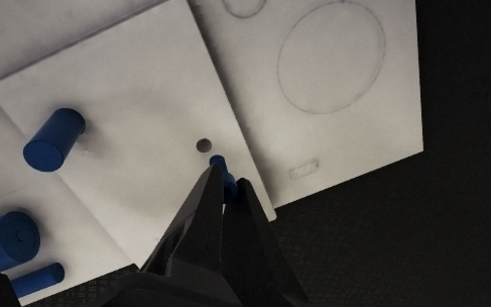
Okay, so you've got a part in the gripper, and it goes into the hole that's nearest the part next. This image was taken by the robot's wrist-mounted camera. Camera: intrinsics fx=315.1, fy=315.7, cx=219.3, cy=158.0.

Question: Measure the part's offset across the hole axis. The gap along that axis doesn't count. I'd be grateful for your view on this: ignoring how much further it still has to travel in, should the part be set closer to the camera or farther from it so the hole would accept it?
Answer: farther
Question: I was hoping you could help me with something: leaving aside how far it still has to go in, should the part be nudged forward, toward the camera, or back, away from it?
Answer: back
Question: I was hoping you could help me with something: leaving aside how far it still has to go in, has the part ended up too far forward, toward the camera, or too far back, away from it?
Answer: forward
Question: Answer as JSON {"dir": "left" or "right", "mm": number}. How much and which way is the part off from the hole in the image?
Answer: {"dir": "right", "mm": 5.3}
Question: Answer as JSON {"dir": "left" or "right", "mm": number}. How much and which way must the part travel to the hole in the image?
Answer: {"dir": "left", "mm": 5.3}
